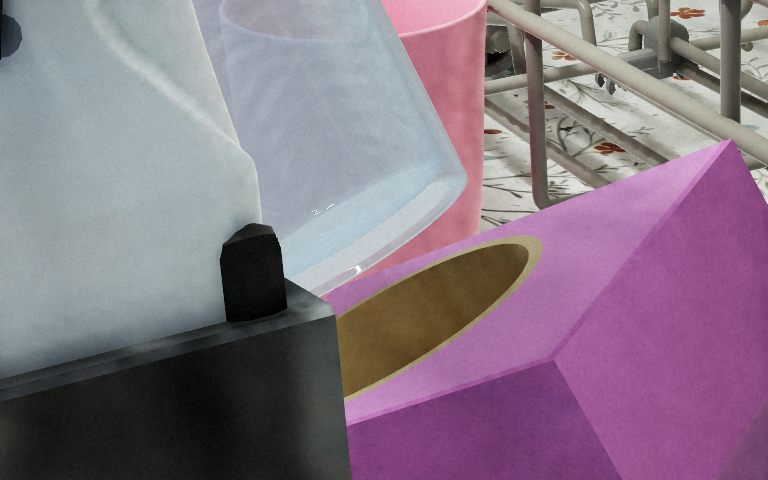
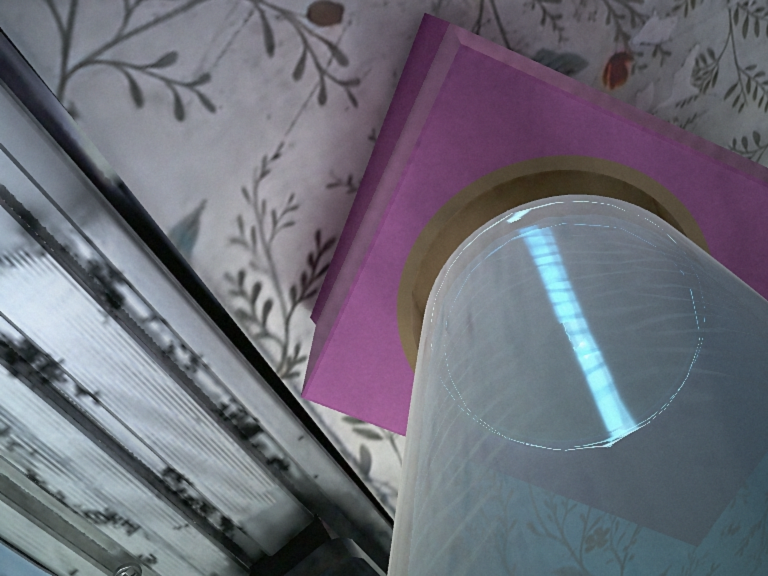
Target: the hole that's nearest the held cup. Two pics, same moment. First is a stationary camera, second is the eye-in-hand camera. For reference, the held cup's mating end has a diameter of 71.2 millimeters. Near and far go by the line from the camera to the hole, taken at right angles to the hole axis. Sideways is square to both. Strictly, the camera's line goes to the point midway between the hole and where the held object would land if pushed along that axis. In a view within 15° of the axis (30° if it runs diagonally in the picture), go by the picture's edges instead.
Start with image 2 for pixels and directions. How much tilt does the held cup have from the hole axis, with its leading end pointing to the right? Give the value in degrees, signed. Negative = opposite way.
0

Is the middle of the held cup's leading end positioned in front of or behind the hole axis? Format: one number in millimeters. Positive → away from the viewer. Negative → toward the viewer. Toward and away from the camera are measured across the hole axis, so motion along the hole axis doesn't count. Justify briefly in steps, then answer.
Image 2: leading end at (566, 331), hole at (554, 310)
Image 1: leading end at (343, 254), hole at (387, 329)
Let g be the gap along the axis, d the offset away from image 2's camera, and s the offset to the right in image 2
s ≈ 0.6 mm
In image 2 it looks 5.6 mm out along the axis: 0.45 g + 0.89 d = 5.6
In image 1 it looks 19.7 mm out along the axis: 0.97 g - 0.23 d + 0.03 s = 19.7
Solving: g = 19.5 mm, d = -3.5 mm
Final answer: -3.5

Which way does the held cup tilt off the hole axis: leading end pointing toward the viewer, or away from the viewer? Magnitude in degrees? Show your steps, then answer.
If it were straight, the held cup would be seen about 28° from end-on
It's seen about 27° from end-on
Its tail end leans 28 - 27 = 1° toward the viewer, so its leading end points away from the viewer
Final answer: 1 deg away
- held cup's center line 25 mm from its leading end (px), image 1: (287, 160)
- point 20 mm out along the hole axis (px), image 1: (343, 255)
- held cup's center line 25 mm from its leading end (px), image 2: (586, 383)
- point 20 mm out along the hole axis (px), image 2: (569, 346)
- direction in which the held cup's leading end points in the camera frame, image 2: [0.03, -0.38, 0.92]
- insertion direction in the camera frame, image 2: [0.02, -0.40, 0.92]
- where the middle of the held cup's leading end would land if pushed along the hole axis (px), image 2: (552, 297)
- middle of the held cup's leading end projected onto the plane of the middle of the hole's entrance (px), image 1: (386, 325)
